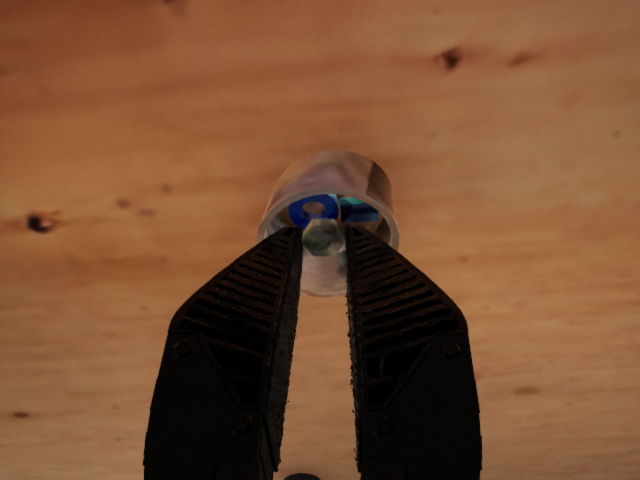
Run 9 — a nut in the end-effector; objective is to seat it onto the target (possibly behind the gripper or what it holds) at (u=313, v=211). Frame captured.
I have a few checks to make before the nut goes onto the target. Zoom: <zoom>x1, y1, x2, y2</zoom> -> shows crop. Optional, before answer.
<zoom>260, 160, 370, 270</zoom>
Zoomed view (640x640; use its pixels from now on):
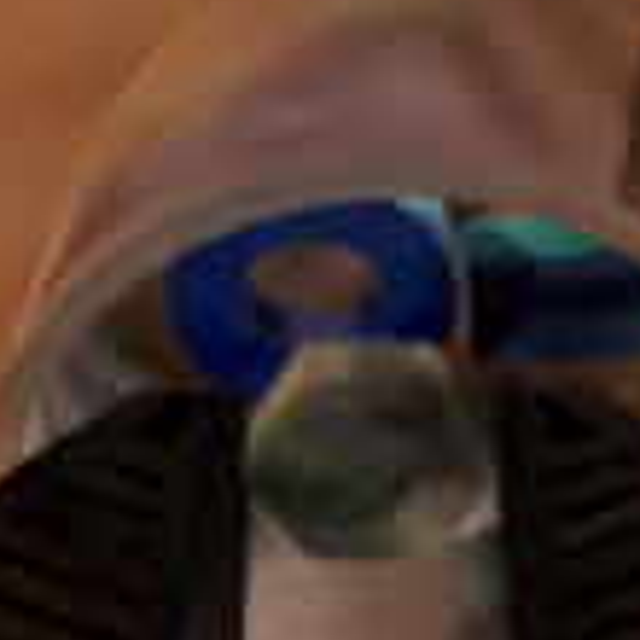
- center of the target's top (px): x=313, y=301
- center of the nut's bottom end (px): x=370, y=419
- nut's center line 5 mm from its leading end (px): x=368, y=486
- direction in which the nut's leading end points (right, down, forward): [0.03, -0.71, 0.70]
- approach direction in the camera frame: [0.01, -0.65, 0.76]
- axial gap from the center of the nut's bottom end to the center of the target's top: 7.0 mm
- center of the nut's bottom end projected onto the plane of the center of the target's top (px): x=372, y=338
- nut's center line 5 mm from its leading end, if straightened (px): x=369, y=480
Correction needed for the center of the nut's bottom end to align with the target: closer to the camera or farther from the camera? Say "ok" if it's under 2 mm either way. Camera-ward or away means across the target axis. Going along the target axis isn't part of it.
closer
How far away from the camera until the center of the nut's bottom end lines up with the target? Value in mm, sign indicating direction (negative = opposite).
-2.4
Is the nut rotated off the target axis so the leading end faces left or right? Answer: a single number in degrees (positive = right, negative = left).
1
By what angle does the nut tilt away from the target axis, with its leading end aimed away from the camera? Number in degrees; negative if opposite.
-5
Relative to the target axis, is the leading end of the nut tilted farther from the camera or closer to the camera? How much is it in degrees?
closer, 5°
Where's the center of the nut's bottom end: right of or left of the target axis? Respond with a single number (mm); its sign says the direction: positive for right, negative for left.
3.3
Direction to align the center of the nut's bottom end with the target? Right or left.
left
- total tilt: 5°
